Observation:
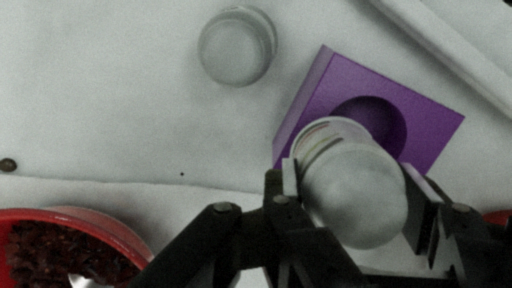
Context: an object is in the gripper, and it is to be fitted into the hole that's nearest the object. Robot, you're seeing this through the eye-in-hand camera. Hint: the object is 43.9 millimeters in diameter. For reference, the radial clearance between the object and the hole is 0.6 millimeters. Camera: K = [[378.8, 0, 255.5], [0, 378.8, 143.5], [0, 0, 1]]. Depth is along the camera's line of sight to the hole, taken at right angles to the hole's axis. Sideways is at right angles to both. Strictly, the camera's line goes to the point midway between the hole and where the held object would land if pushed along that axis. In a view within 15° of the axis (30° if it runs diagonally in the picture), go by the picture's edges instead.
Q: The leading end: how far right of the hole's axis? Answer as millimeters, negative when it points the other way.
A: -19.0
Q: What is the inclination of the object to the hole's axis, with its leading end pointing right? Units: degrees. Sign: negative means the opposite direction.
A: -3
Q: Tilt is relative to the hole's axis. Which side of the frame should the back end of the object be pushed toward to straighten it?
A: Left
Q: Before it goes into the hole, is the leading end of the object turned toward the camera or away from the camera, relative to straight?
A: away
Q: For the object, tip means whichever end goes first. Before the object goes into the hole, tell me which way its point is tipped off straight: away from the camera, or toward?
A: Away
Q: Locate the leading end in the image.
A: (332, 158)
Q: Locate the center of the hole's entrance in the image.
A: (363, 137)
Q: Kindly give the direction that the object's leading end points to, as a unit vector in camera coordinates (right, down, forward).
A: [0.04, -0.22, 0.97]
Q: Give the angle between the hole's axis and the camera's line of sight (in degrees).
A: 23°
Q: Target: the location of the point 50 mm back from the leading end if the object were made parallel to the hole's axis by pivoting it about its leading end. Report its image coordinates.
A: (352, 206)
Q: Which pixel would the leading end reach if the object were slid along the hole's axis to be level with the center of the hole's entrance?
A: (329, 150)
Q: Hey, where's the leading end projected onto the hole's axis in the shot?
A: (368, 145)
